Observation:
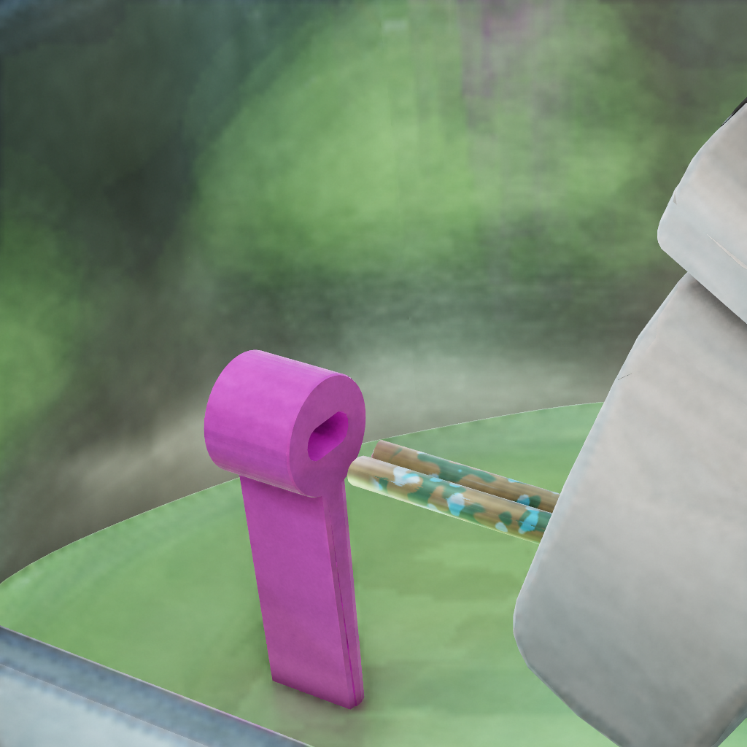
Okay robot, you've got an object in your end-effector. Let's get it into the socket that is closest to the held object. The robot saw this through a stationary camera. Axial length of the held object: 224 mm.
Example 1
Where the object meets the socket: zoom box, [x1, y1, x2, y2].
[230, 220, 580, 570]
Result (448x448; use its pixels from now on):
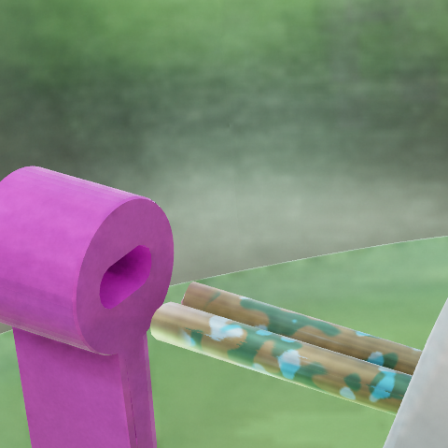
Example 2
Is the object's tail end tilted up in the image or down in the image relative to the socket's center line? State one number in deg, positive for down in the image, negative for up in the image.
0
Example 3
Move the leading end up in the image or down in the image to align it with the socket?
Up
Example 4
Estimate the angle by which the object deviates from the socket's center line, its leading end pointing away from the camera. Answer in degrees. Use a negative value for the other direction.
0
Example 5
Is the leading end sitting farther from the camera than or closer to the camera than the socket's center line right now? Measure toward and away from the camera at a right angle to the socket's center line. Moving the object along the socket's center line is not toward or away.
Closer
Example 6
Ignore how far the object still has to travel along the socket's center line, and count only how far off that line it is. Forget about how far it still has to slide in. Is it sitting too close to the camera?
Yes
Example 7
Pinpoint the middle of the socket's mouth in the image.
[125, 276]
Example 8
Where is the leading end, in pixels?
[171, 309]
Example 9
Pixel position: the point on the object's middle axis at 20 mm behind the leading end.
[267, 339]
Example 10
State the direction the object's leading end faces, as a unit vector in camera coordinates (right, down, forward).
[-0.80, -0.23, 0.56]
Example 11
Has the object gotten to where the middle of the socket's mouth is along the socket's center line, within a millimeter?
No
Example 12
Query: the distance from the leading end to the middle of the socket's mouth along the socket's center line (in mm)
14.7
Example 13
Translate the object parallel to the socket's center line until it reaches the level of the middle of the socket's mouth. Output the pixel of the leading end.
[103, 288]
